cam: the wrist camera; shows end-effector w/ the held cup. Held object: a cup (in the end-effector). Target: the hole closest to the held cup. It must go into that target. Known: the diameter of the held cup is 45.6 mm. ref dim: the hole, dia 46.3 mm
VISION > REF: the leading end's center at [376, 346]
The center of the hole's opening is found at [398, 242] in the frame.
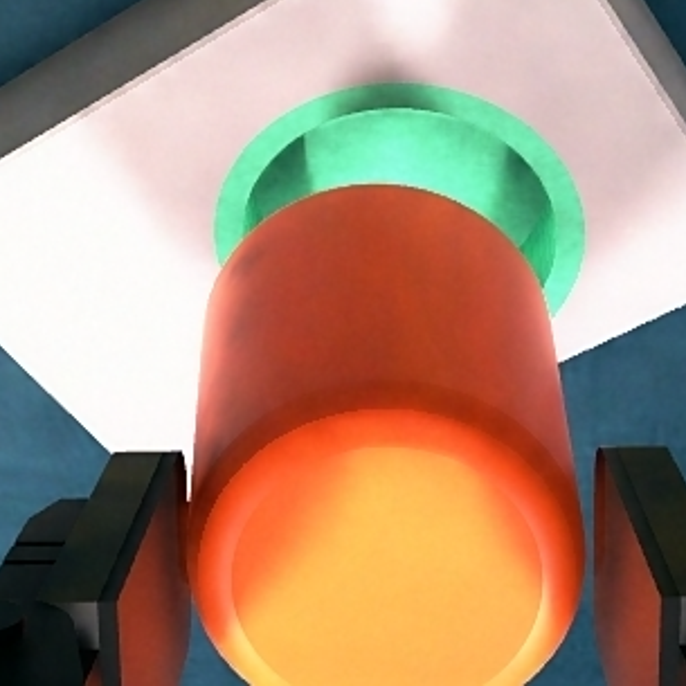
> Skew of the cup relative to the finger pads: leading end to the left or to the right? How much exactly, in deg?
0°
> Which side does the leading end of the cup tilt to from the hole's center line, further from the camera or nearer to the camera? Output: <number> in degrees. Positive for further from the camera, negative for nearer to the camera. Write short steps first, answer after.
If it were straight, the cup would be seen about 41° from end-on
It's seen about 25° from end-on
Its rear end leans 41 - 25 = 16° nearer to the camera, so its leading end points further from the camera
Answer: 16
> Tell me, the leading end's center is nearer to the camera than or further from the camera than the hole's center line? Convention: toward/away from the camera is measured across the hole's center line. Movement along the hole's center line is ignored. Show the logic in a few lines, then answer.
Leading end at [376, 346], hole at [398, 242]
Gap along the axis ≈ 28.3 mm
Pushed straight in, it lands at [382, 220]
Its miss has a component of 21.6 px nearer to the camera
Scale that way ≈ 5.51 px/mm
Offset = 21.6 / 5.51 = 3.9 mm
Answer: nearer
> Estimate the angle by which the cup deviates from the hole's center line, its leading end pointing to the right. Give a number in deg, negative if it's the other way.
-1
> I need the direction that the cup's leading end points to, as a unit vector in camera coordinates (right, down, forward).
[0.01, -0.34, 0.94]
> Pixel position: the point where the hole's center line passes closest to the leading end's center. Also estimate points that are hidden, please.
[395, 370]
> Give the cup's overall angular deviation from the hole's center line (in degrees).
15
